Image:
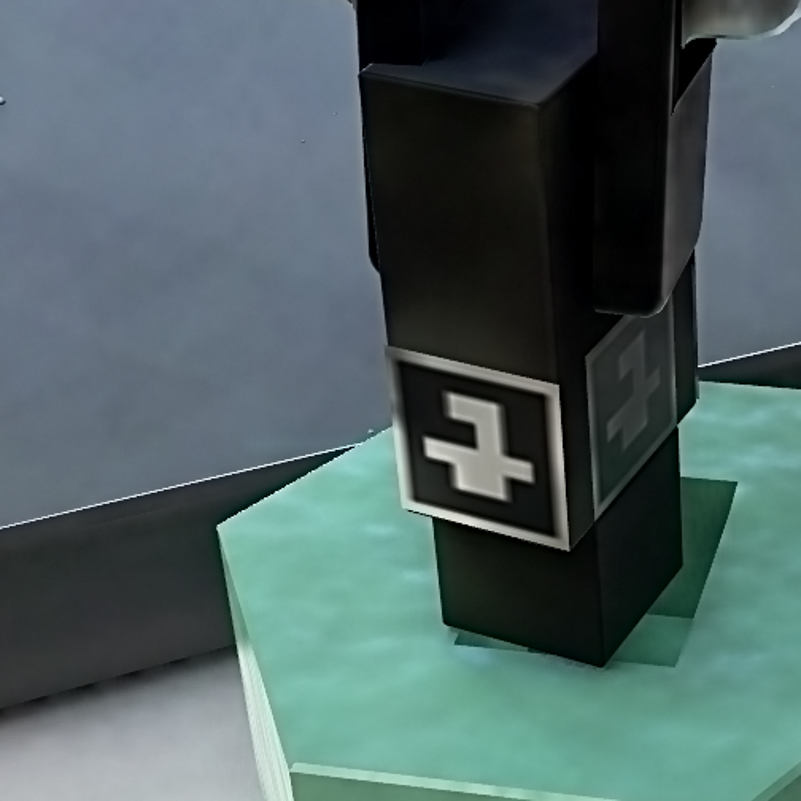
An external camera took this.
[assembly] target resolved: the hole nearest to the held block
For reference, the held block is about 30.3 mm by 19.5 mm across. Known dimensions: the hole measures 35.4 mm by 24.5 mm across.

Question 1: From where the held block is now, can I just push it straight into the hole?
Not yet. Twist the held block 14° counterclockwise, as seen from its top. Shift the held block 4.4 mm right and 7.0 mm to the far side. Then push it straight in.
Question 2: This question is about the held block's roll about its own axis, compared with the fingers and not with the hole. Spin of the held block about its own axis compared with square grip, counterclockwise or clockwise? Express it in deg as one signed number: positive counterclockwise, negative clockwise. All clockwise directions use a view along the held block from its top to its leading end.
-14
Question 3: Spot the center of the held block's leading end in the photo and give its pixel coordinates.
[564, 595]
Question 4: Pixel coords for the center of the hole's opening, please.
[602, 559]
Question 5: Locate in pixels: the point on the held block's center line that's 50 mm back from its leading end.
[537, 186]
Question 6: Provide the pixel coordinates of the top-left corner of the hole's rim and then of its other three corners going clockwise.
[536, 463], [739, 481], [676, 668], [452, 644]
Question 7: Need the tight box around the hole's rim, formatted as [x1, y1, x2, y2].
[452, 463, 739, 668]
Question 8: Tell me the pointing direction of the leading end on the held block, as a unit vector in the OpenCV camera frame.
[0.03, 0.83, 0.56]
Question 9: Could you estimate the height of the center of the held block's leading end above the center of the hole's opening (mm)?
0.5 mm
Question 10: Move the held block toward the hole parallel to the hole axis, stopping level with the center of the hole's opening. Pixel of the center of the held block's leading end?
[565, 599]
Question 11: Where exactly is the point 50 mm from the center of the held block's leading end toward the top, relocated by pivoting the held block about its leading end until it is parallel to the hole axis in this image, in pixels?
[535, 185]
